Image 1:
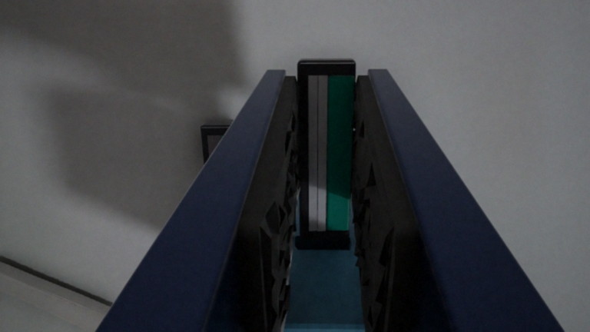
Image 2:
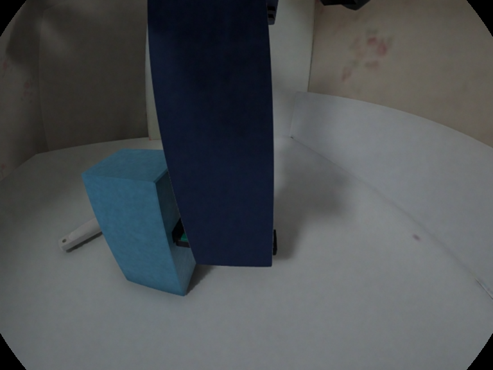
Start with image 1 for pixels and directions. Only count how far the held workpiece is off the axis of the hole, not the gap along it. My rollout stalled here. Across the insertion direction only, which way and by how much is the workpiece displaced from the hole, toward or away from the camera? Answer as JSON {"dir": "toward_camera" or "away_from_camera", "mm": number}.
{"dir": "away_from_camera", "mm": 2.3}
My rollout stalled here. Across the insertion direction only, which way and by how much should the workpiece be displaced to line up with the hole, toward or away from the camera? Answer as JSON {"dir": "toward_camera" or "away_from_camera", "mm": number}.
{"dir": "toward_camera", "mm": 2.3}
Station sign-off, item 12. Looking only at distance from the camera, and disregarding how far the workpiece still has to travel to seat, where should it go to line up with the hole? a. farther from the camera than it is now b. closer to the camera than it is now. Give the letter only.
b
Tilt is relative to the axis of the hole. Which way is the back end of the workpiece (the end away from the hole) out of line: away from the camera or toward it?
Toward it
